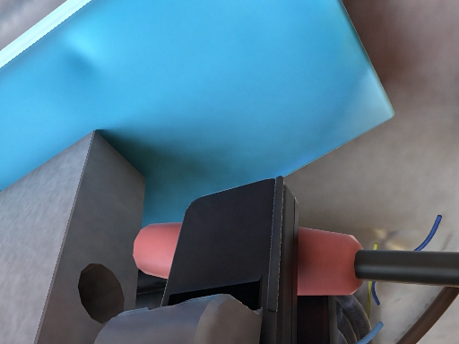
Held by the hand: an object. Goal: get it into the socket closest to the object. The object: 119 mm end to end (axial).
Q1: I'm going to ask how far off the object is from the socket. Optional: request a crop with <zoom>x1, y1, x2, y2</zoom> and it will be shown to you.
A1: <zoom>10, 144, 210, 344</zoom>
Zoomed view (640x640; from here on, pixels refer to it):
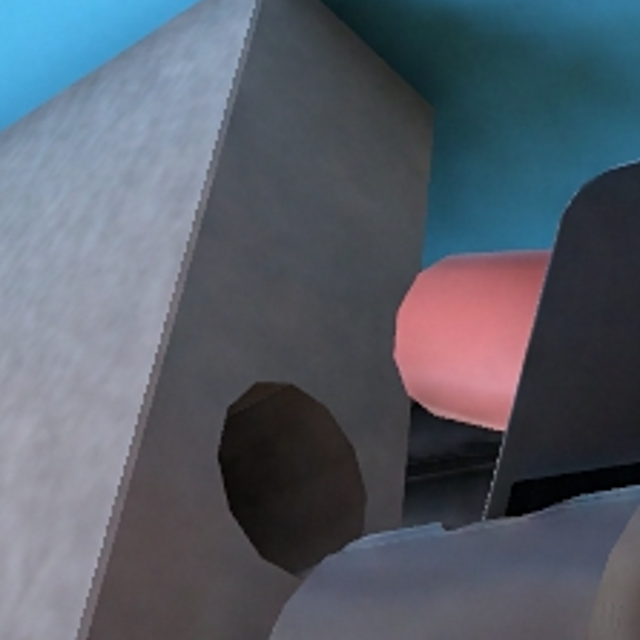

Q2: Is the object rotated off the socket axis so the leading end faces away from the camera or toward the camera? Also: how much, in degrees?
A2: Away, 21 deg

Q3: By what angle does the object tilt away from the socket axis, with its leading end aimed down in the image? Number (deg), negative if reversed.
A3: -21

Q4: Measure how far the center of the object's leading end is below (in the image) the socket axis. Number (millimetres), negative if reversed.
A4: -4.5

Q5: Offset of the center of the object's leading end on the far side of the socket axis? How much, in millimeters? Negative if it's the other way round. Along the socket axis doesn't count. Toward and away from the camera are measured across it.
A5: 4.5

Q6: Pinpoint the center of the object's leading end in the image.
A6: (439, 334)

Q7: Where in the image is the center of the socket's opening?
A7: (296, 476)

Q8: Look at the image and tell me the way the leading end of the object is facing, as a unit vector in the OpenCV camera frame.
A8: [-0.81, 0.07, 0.58]

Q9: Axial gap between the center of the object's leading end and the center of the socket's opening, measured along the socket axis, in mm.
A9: 13.2 mm

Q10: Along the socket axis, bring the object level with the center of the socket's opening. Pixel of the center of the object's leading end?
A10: (305, 404)

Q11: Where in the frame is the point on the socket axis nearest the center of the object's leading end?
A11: (436, 405)
